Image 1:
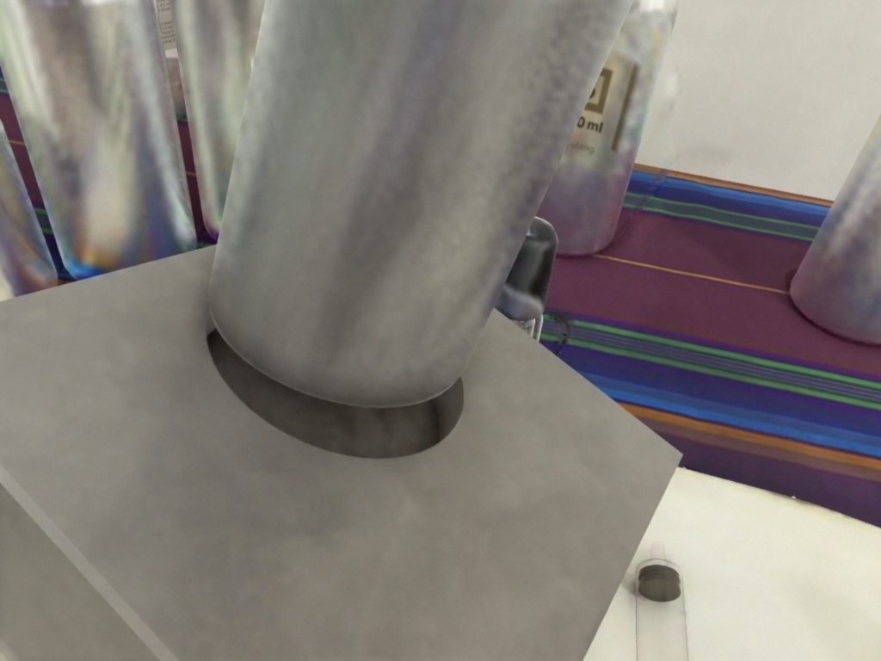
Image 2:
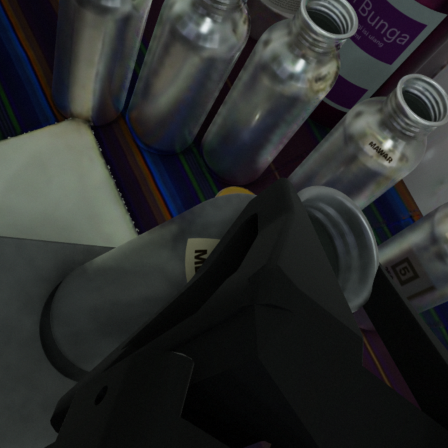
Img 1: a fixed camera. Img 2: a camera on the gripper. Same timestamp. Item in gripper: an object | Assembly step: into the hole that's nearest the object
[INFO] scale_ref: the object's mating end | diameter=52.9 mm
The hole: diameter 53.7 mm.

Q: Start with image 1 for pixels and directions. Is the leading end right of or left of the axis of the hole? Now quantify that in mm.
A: Left, 2.6 mm
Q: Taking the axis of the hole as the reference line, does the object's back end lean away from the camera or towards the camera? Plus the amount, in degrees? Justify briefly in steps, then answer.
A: If it were straight, the object would be seen about 54° from end-on
It's seen about 57° from end-on
Its back end leans 57 - 54 = 3° away from the camera, so its leading end points towards the camera
So: Away, 3°
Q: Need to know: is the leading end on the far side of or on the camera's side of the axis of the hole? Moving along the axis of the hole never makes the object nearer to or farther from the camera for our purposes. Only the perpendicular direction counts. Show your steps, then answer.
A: Image 1: leading end at (342, 323), hole at (343, 352)
Image 2: leading end at (103, 316), hole at (96, 325)
Let g be the gap along the axis, d the offset away from image 1's camera, and s the offset to the right in image 1
s ≈ -2.6 mm
In image 1 it looks 5.1 mm out along the axis: 0.79 g + 0.61 d + 0.01 s = 5.1
In image 2 it looks 3.4 mm out along the axis: 0.37 g + 0.84 d + 0.4 s = 3.4
Solving: g = 3.6 mm, d = 3.7 mm
So: Far side
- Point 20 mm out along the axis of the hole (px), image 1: (380, 274)
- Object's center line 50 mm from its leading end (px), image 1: (420, 80)
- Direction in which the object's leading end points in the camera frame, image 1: [-0.33, 0.80, 0.50]
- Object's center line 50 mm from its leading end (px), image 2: (152, 301)
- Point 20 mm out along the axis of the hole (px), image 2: (112, 325)
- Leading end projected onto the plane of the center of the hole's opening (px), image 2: (101, 316)
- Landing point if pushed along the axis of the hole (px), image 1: (336, 336)
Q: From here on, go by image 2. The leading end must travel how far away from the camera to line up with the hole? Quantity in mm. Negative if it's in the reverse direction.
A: -2.3
